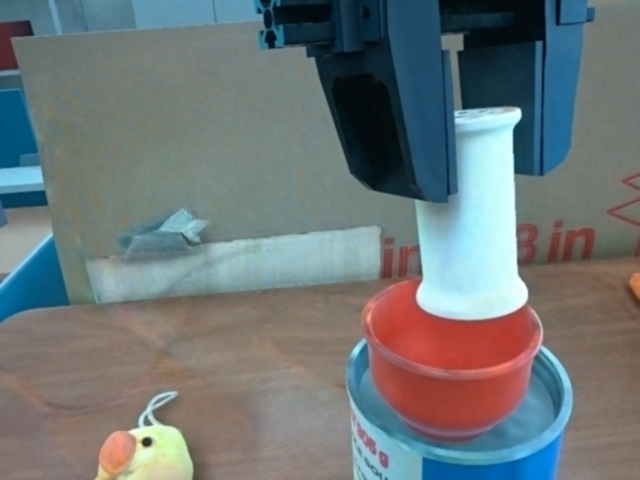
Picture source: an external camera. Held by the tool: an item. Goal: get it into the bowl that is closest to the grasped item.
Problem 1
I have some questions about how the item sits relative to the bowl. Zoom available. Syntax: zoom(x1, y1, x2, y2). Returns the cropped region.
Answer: zoom(270, 100, 620, 450)
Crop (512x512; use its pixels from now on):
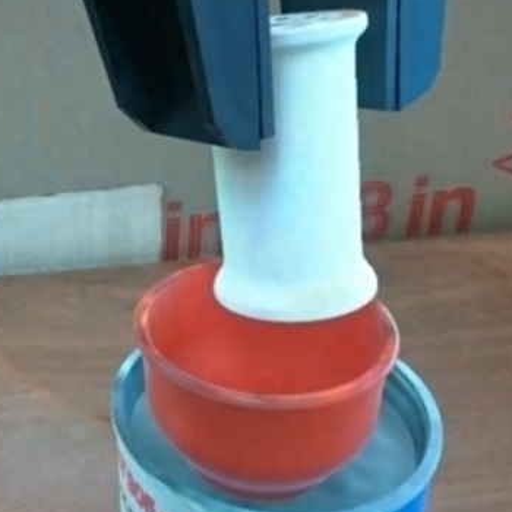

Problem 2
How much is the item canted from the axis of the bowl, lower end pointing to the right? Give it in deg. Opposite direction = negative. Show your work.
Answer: Lower end at [293, 287]
30 mm back along its center line: [282, 131]
If it were straight, that would be at [303, 137]
The difference has a component of 21.0 px to the left
At about 5.97 px/mm, that's 21.0 / 5.97 = 3.5 mm
Its back end leans asin(3.5 / 30) = 7° that way, so its lower end points to the right
Final answer: 7

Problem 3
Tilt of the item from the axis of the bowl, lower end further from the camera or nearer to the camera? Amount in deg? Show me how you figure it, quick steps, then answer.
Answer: If it were straight, the item would be seen about 59° from end-on
It's seen about 66° from end-on
Its back end leans 66 - 59 = 7° further from the camera, so its lower end points nearer to the camera
Final answer: 7° nearer

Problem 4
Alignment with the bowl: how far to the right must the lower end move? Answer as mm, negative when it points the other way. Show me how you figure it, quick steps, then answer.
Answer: Lower end at [293, 287], bowl at [261, 318]
Gap along the axis ≈ 3.0 mm
Pushed straight in, it lands at [292, 301]
Its miss has a component of 30.0 px to the right
Scale that way ≈ 5.56 px/mm
Offset = 30.0 / 5.56 = 5.4 mm
Final answer: -5.4

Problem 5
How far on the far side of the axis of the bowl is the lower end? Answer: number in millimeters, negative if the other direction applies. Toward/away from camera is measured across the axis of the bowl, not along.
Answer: 6.8

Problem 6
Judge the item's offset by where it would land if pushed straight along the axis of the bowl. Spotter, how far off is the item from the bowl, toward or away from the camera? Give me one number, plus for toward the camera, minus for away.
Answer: -6.8 mm
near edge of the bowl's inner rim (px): [255, 392]
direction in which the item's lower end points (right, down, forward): [0.15, 0.95, 0.28]
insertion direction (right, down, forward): [0.06, 0.90, 0.42]
